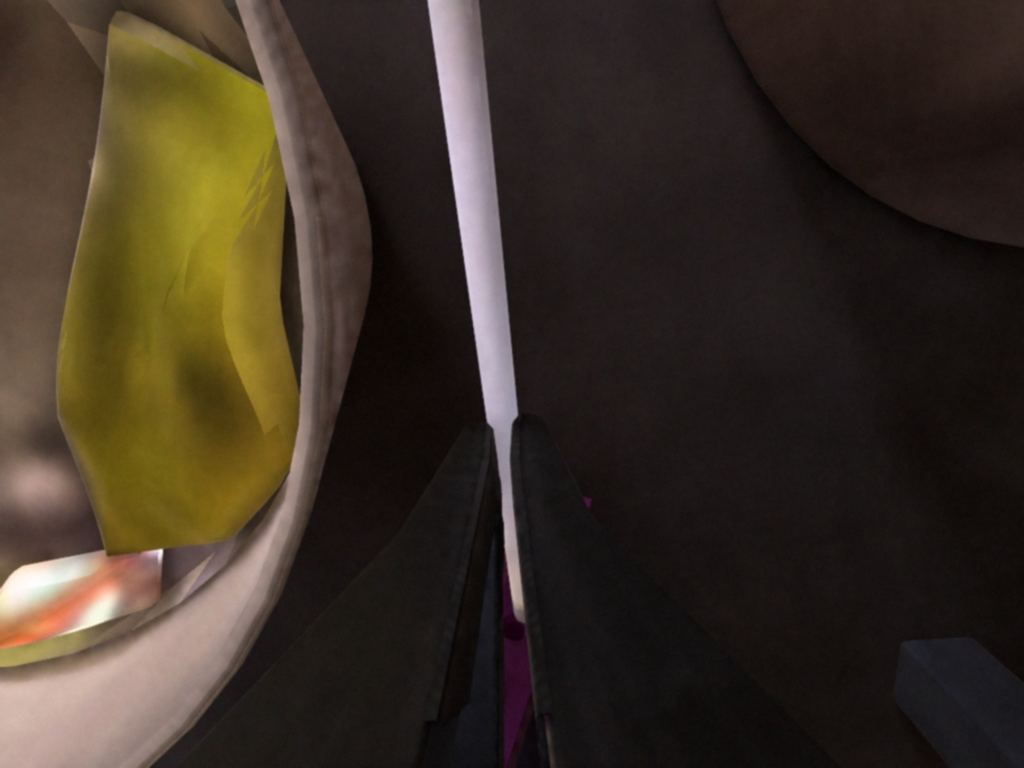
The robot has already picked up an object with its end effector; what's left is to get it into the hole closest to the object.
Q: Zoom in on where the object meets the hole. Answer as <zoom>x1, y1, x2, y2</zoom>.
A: <zoom>480, 580, 580, 680</zoom>
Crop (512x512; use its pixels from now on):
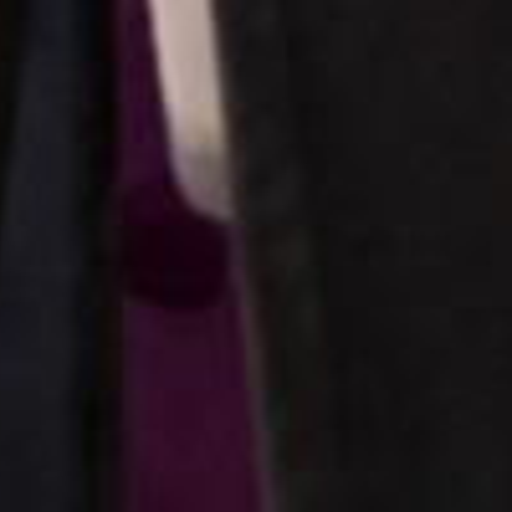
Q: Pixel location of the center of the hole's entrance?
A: [178, 239]
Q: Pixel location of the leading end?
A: [232, 172]
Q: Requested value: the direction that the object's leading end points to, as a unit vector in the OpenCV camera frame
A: [0.06, 0.69, 0.72]
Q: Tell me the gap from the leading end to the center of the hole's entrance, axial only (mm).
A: 4 mm
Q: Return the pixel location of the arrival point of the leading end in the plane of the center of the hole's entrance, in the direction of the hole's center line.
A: [232, 203]
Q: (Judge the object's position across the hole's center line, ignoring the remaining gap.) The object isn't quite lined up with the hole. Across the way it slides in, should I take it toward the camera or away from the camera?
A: toward
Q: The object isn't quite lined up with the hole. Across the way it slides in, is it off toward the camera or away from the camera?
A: away
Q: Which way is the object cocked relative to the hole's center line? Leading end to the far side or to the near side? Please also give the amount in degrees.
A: Can't tell exactly from this view: probably between 6 deg to the near side and 25 deg to the far side. I'd look again from closer, or from another side.
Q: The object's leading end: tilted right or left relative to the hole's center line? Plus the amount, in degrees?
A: Hard to tell from this view: somewhere between 18 deg left and 14 deg right. I'd look again from closer, or from another side.
